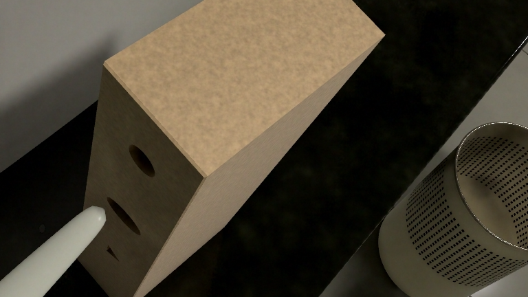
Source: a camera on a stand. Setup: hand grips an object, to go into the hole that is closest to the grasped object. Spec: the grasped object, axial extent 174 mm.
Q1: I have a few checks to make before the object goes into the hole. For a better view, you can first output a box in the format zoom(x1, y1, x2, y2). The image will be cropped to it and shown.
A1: zoom(0, 107, 190, 297)
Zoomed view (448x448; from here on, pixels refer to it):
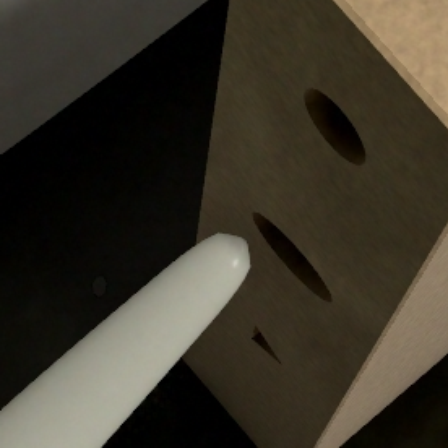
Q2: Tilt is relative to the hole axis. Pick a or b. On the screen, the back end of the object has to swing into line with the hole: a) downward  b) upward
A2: b
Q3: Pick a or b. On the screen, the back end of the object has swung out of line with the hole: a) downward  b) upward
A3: a
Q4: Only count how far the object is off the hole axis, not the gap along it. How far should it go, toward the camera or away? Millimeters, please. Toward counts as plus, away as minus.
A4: +1 mm
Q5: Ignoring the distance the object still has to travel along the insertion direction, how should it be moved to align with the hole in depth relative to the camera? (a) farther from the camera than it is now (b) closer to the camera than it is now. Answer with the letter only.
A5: b
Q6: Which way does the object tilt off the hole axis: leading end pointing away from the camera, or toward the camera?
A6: Toward
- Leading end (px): (243, 240)
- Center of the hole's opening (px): (291, 257)
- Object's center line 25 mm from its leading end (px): (89, 392)
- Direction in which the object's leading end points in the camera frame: [0.71, -0.70, 0.01]
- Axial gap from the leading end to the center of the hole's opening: 3 mm
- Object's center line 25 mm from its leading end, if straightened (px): (57, 379)
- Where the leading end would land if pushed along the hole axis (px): (263, 225)
